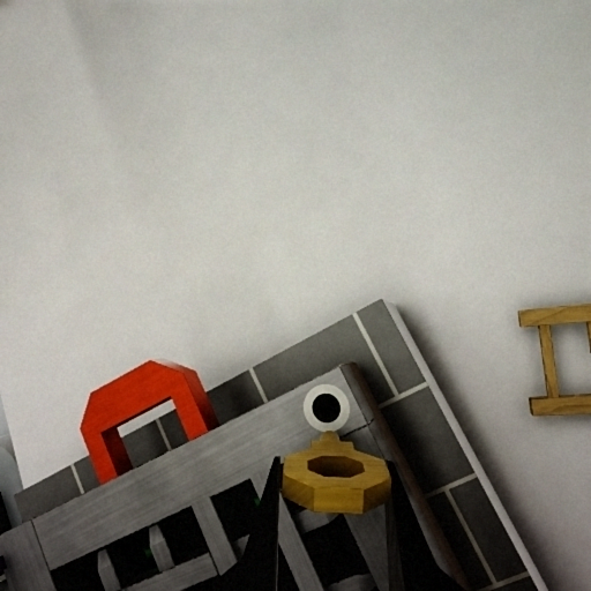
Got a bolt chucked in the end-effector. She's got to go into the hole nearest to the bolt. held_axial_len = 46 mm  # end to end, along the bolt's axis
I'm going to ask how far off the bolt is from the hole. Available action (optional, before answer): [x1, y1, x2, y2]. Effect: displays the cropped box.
[280, 350, 410, 480]
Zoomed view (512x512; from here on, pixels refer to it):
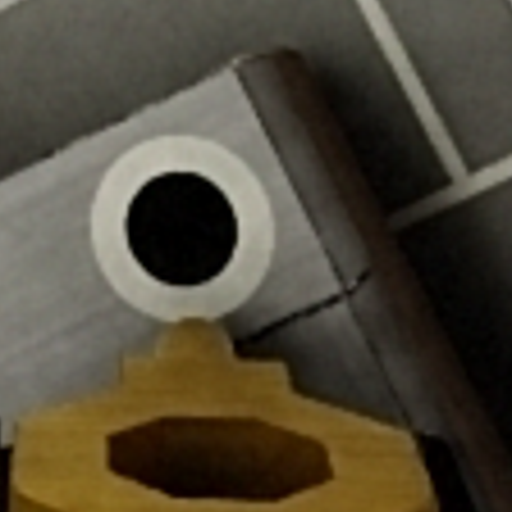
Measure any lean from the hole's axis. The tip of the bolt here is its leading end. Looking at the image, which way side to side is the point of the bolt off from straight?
Left
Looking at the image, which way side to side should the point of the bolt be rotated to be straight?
Right
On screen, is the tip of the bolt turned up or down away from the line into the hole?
up
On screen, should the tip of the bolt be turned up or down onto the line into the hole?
down
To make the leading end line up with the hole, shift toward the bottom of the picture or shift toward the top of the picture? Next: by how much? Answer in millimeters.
8 mm up
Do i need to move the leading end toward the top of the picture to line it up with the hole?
yes
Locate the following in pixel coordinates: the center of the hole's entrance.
(181, 229)
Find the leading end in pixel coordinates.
(191, 338)
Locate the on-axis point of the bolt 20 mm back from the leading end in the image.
(205, 431)
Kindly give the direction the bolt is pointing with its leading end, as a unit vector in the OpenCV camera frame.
[0.01, -0.06, 1.00]
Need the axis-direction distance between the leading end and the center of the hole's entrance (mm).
3
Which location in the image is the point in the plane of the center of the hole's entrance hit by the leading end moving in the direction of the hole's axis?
(201, 330)
